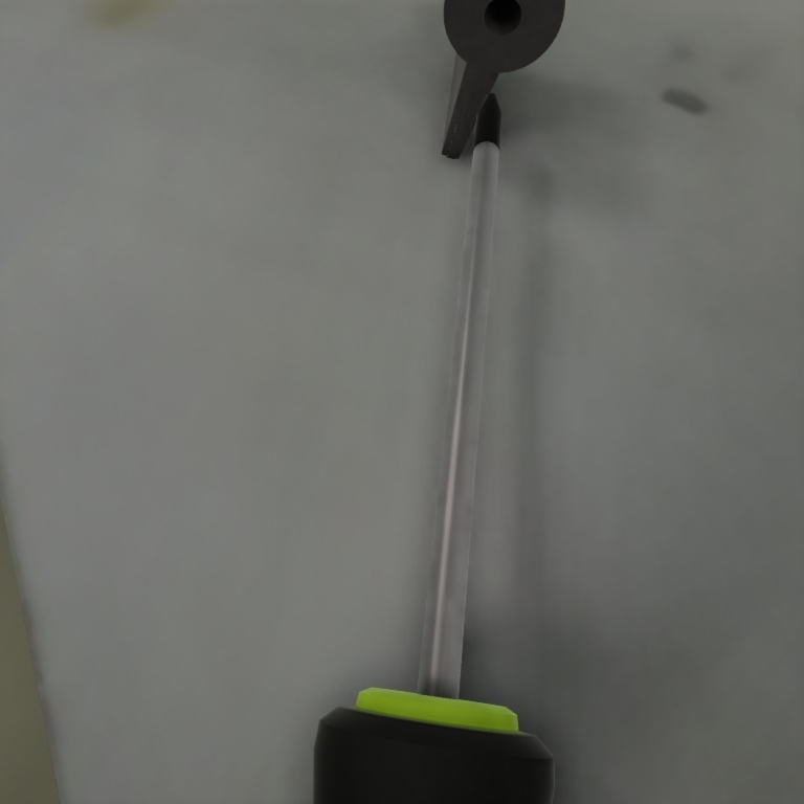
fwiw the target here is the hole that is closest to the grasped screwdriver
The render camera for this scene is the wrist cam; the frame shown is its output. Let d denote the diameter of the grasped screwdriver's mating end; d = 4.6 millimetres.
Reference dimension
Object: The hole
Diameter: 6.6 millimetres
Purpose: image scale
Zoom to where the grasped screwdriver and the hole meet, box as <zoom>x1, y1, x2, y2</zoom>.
<zoom>290, 0, 630, 340</zoom>
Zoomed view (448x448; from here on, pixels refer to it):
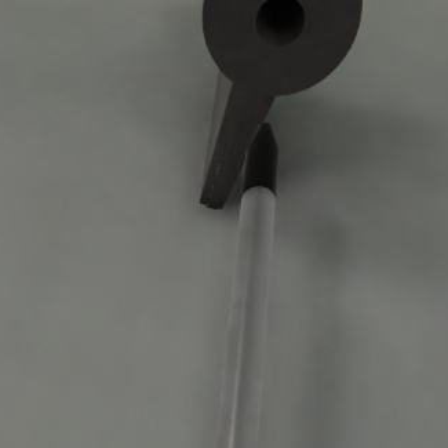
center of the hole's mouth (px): (280,21)
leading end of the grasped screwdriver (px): (265,126)
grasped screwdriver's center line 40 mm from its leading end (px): (244,351)
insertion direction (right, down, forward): [0.13, -0.89, 0.43]
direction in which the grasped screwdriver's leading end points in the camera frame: [0.13, -0.89, 0.44]
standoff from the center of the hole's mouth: 11.9 mm
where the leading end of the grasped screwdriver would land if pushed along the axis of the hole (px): (270,72)
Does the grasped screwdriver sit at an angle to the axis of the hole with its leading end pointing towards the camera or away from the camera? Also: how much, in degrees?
away, 0.7°
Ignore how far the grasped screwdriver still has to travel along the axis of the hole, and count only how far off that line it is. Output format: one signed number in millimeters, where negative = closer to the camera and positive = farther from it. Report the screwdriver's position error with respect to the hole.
7.1
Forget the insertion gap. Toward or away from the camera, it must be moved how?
Toward the camera
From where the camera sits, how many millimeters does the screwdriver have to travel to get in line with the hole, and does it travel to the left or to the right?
0.7 mm, to the right
